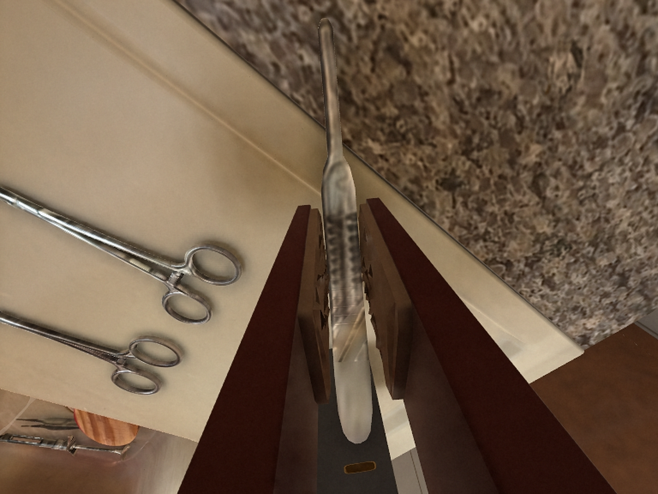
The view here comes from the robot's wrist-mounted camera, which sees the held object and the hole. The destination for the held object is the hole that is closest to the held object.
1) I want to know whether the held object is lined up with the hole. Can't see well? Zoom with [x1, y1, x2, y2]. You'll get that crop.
[260, 304, 450, 494]
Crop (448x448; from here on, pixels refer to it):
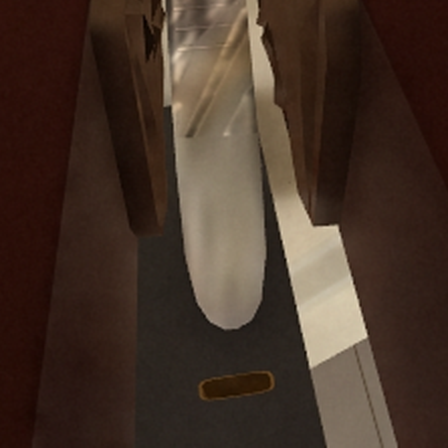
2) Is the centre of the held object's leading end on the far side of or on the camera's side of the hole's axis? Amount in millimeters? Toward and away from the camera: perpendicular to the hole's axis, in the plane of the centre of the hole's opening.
Camera's side, 3 mm
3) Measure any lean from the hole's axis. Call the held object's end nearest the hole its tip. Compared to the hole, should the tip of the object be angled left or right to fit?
Right.
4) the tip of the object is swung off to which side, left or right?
left
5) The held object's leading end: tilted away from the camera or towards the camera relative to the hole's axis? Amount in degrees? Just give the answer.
Towards, 9°
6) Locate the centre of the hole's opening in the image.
[236, 385]
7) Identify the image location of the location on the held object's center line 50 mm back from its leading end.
[211, 73]
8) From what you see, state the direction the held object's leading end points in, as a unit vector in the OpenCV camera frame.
[0.09, 0.95, 0.31]
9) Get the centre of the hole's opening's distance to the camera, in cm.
15.1 cm
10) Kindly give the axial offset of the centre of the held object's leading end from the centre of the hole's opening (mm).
30 mm
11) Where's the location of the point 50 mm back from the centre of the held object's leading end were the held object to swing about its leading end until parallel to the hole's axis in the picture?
[171, 137]
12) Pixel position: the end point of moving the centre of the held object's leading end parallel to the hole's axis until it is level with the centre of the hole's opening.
[253, 397]
